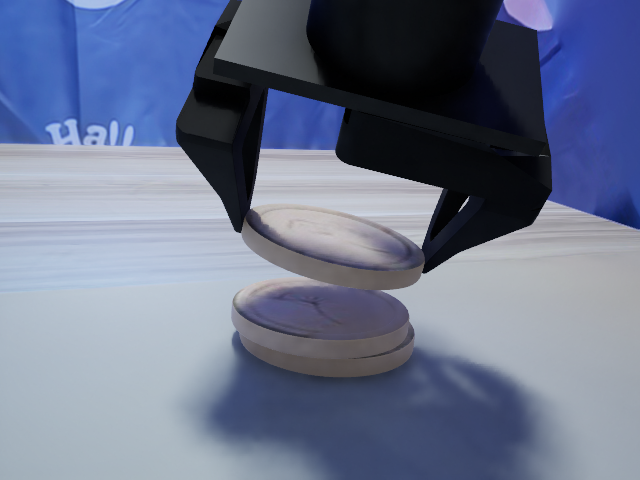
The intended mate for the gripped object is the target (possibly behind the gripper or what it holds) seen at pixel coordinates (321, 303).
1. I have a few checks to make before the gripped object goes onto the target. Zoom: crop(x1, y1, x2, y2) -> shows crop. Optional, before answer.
crop(200, 150, 530, 480)
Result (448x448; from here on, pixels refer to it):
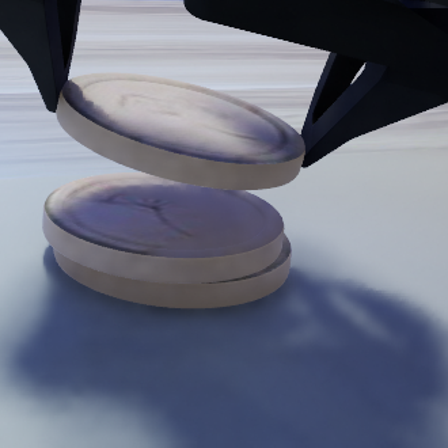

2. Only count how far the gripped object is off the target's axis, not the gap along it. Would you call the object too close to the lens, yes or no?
Yes

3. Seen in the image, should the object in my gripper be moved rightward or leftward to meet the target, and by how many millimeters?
Leftward, 2 mm

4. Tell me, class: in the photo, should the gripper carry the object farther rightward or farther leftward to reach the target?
It should carry it farther leftward.

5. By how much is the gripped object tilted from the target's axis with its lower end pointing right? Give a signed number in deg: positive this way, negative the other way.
-9

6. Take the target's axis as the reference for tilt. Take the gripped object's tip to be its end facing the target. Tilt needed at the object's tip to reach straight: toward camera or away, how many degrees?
Toward, 2°

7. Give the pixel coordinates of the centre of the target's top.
(164, 208)

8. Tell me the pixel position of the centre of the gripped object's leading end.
(178, 139)

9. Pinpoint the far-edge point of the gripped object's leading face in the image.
(181, 104)

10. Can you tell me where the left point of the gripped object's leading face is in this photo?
(56, 110)

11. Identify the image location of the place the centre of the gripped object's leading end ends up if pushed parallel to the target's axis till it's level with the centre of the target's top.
(171, 214)
